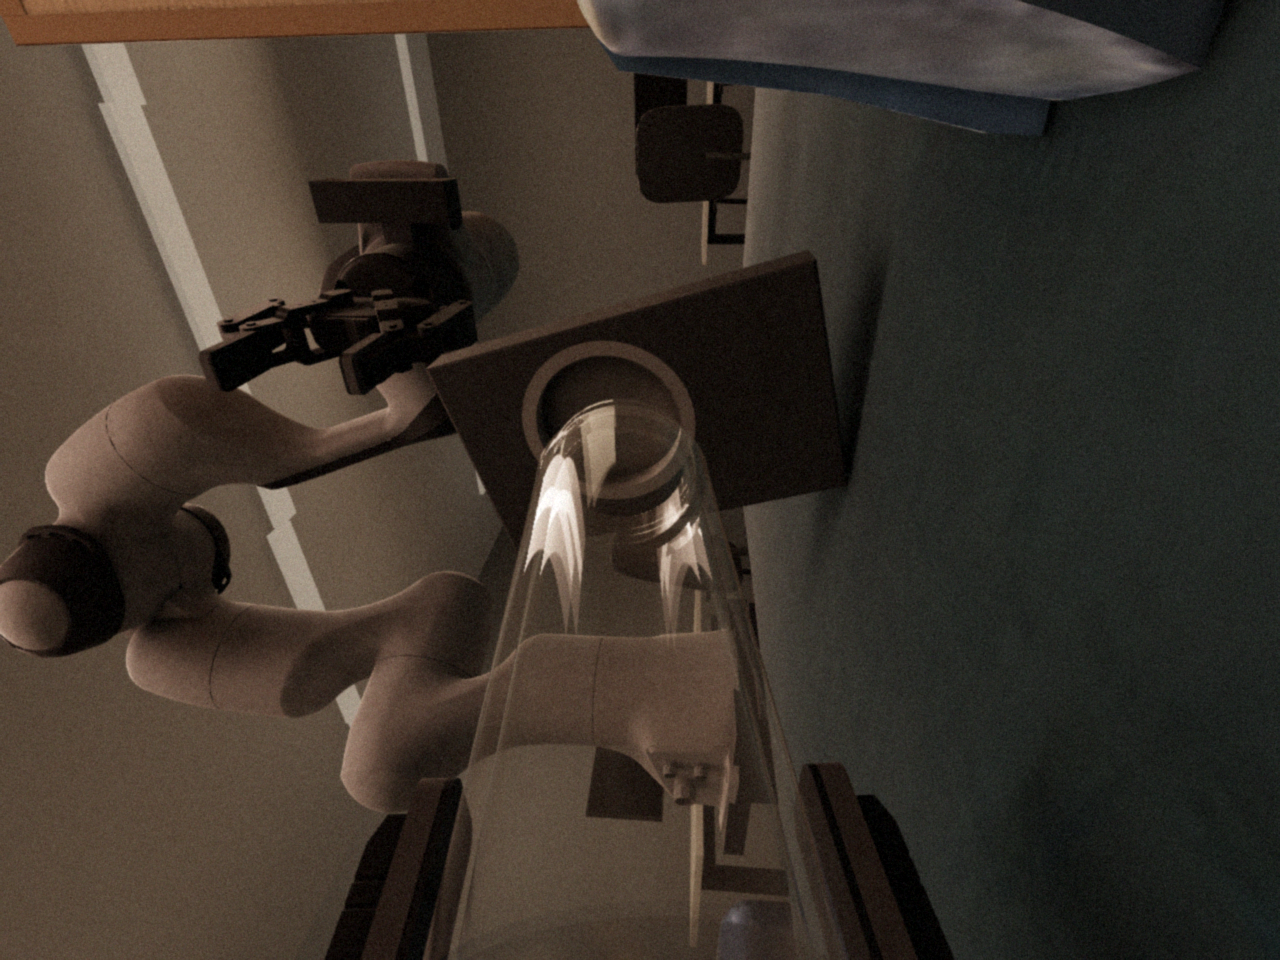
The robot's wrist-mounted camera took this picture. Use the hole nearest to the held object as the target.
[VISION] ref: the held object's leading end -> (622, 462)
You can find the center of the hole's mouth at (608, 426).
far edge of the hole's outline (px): (593, 485)
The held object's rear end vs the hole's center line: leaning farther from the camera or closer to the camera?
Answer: closer
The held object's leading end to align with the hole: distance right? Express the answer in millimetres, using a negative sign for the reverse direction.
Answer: -9.5
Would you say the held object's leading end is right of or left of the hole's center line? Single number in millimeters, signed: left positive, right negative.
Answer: -9.5
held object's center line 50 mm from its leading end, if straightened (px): (606, 532)
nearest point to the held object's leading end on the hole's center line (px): (606, 431)
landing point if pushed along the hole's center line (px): (623, 456)
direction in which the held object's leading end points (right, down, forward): [-0.04, -0.49, 0.87]
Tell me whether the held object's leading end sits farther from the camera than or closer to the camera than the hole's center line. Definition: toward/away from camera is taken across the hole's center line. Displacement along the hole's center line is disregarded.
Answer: farther
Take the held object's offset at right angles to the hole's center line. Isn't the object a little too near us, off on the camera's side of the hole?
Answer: No
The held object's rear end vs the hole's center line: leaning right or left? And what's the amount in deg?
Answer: right, 6°
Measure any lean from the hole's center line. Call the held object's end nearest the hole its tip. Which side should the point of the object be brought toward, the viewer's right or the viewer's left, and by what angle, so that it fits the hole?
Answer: The viewer's right, 6°
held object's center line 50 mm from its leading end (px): (623, 530)
